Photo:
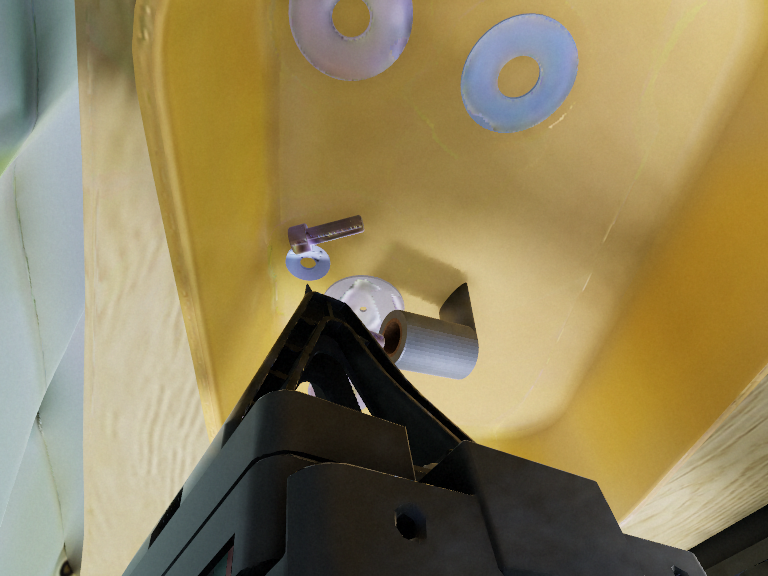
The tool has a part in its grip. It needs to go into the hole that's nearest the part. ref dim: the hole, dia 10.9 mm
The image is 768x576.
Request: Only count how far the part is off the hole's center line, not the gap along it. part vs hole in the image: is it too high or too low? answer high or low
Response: low
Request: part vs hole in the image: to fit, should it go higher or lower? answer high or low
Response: high
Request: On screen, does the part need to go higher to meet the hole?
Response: Yes
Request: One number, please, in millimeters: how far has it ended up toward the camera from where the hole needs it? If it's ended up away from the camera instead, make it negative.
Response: +6.6 mm
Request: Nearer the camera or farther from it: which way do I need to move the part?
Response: Farther from it.
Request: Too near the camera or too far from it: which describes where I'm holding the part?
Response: Too near the camera.
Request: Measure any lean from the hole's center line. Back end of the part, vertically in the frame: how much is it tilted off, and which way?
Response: 7°, up
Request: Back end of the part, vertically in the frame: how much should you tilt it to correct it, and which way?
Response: 7°, down
